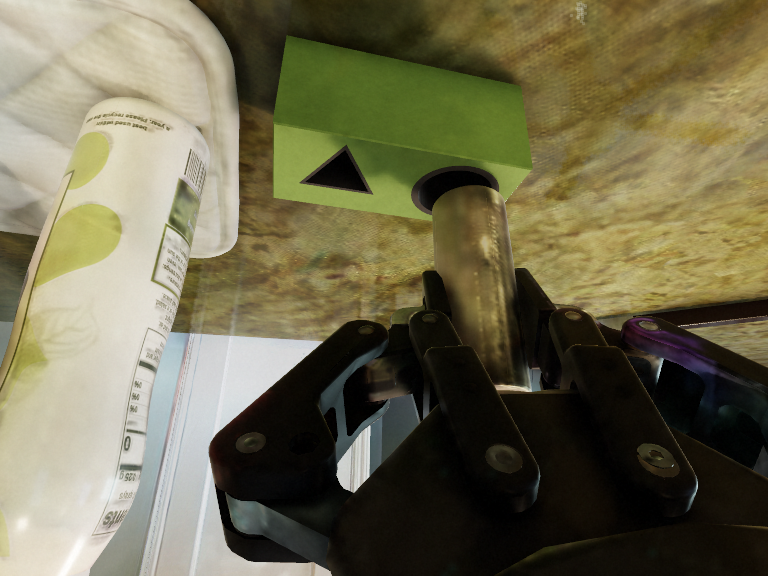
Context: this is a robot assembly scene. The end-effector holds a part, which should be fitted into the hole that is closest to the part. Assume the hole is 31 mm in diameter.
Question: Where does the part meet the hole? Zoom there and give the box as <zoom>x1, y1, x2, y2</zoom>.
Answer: <zoom>320, 130, 600, 410</zoom>
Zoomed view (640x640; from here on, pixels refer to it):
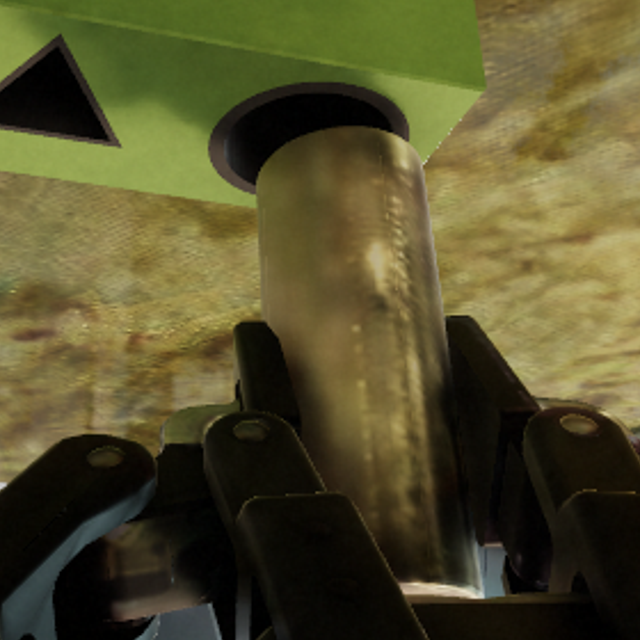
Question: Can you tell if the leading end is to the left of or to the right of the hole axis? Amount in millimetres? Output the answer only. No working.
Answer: 5 mm right
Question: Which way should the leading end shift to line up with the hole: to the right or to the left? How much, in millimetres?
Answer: 5 mm left
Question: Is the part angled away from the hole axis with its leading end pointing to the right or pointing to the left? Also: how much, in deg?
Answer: 1° left
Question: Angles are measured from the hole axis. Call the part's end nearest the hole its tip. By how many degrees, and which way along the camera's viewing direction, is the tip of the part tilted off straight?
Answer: 4° away from the camera
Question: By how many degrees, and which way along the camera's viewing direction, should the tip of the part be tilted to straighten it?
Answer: 4° toward the camera
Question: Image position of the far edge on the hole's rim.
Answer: (311, 192)
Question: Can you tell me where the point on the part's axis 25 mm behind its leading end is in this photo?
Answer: (349, 296)
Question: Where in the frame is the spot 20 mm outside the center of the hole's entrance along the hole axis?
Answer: (312, 239)
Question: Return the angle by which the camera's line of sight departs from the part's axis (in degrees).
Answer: 52
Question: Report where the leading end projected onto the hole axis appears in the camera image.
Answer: (309, 181)
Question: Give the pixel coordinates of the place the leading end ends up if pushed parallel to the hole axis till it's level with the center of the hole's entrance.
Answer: (335, 143)
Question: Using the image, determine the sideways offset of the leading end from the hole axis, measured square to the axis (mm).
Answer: 5
